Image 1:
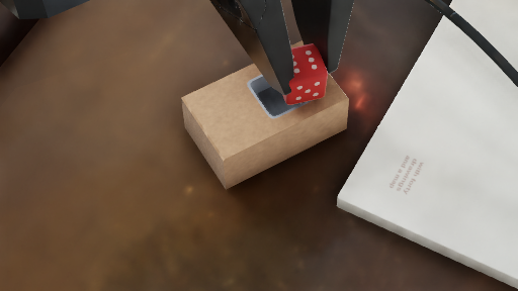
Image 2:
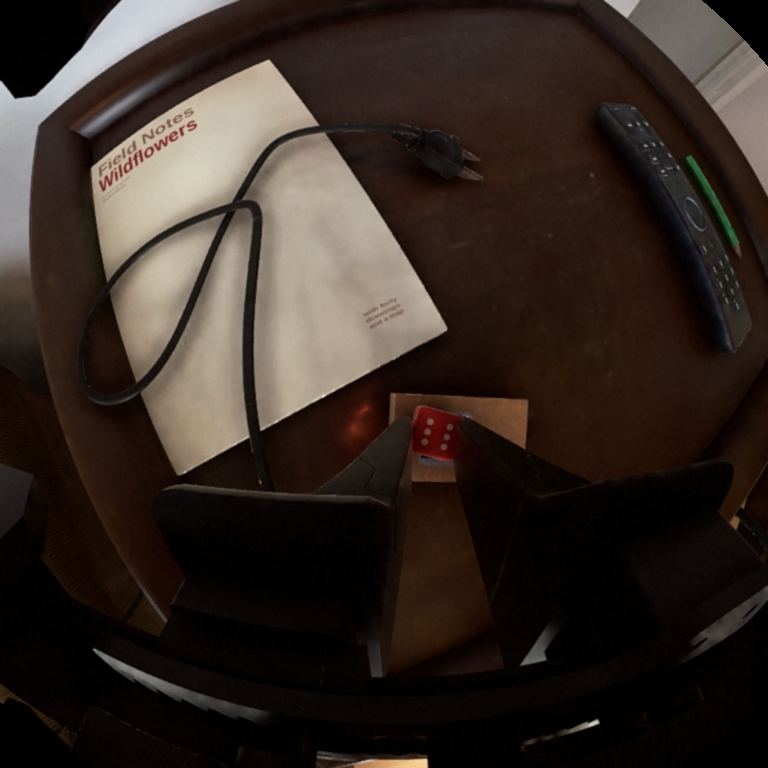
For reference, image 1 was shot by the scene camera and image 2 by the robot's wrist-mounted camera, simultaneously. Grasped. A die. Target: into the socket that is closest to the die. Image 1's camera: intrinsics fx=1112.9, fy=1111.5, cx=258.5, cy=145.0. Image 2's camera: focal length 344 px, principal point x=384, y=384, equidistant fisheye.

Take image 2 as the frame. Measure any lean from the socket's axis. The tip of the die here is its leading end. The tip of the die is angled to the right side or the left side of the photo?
It is angled to the right side.
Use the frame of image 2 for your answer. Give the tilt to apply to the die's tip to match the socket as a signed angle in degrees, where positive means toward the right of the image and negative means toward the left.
-3°
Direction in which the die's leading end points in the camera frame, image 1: [-0.03, 0.54, 0.84]
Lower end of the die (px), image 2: x=430, y=430
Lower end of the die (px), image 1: x=299, y=86
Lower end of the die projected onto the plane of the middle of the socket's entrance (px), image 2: x=429, y=430
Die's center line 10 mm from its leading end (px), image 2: x=435, y=433
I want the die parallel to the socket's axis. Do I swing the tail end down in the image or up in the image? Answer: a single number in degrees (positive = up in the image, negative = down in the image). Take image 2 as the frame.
-1
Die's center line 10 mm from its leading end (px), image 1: x=301, y=69
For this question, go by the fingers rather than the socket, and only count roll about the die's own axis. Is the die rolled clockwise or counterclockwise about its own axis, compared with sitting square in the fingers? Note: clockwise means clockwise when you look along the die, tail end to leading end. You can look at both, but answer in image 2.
Clockwise
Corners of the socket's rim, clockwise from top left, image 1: x=247, y=83, x=289, y=63, x=314, y=97, x=272, y=117
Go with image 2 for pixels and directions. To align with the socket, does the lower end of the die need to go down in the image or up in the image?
Down
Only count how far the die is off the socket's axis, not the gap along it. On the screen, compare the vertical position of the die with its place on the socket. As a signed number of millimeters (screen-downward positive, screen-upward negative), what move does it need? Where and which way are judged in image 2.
+3 mm
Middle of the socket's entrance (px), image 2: x=445, y=439
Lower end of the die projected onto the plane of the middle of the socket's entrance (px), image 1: x=299, y=88
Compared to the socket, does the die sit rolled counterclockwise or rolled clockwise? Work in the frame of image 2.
Clockwise
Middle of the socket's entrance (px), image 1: x=281, y=90
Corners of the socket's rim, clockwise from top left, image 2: x=423, y=413, x=470, y=415, x=467, y=463, x=420, y=462
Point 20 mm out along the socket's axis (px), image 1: x=281, y=54
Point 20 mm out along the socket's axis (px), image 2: x=462, y=447
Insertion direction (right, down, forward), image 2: [-0.06, 0.03, 1.00]
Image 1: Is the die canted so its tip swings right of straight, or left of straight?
Left
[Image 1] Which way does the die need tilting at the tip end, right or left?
Right
